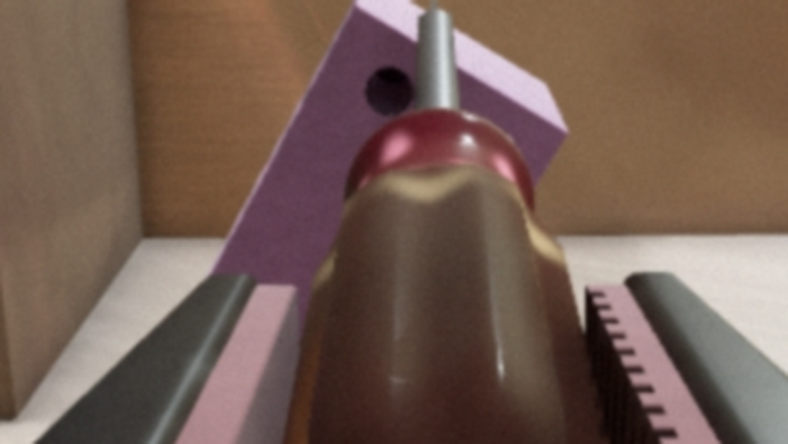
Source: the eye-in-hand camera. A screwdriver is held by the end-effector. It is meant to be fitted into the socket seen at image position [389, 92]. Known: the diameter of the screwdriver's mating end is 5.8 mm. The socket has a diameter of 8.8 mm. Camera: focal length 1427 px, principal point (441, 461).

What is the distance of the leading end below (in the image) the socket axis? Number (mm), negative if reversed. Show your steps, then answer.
Leading end at (435, 15), socket at (389, 92)
Gap along the axis ≈ 15.5 mm
Pushed straight in, it lands at (434, 5)
Its miss has a component of 86.5 px up in the image
Scale that way ≈ 5.7 px/mm
Offset = 86.5 / 5.7 = 15.2 mm
=> -15.2

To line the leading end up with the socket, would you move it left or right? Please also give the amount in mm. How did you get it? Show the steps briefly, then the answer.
Leading end at (435, 15), socket at (389, 92)
Gap along the axis ≈ 15.5 mm
Pushed straight in, it lands at (434, 5)
Its miss has a component of 45.8 px right
Scale that way ≈ 5.52 px/mm
Offset = 45.8 / 5.52 = 8.3 mm
=> left, 8.3 mm

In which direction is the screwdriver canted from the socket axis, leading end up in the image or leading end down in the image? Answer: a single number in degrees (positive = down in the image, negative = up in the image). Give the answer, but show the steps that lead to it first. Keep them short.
Leading end at (435, 15)
50 mm back along its center line: (436, 84)
If it were straight, that would be at (437, 58)
The difference has a component of 25.7 px down in the image
At about 7.46 px/mm, that's 25.7 / 7.46 = 3.4 mm
Its back end leans asin(3.4 / 50) = 4° that way, so its leading end points up in the image
=> -4
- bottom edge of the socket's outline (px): (389, 116)
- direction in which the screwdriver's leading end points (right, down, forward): [-0.01, -0.47, 0.88]
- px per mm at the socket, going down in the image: 5.6
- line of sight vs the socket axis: 9°
